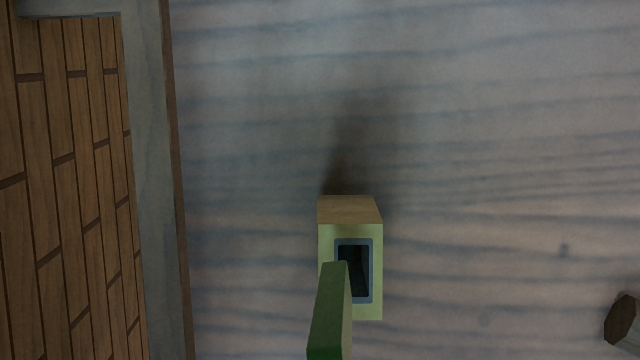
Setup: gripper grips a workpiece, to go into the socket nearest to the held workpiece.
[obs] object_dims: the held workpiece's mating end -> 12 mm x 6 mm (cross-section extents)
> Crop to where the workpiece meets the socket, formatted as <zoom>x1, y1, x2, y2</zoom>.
<zoom>260, 190, 430, 360</zoom>
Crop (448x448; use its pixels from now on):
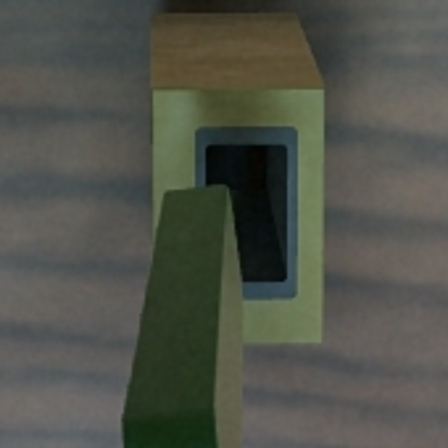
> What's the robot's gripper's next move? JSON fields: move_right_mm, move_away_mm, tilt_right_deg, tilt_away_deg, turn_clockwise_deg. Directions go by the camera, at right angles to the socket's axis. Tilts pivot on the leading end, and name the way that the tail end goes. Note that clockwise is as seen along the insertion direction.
{"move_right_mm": 4.4, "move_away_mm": 0.9, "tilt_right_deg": 3, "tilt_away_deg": 2, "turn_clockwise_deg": 7}
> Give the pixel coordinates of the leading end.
[204, 243]
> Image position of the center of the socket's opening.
[246, 213]
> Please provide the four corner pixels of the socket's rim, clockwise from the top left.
[205, 144], [287, 143], [287, 282], [205, 282]
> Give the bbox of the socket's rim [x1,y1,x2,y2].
[205, 143, 287, 282]
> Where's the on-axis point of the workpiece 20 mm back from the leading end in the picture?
[198, 309]
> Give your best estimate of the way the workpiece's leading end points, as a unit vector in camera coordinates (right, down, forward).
[0.05, -0.14, 0.99]
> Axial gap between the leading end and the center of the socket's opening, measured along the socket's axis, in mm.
11 mm
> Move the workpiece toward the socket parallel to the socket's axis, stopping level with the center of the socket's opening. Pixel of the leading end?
[201, 210]
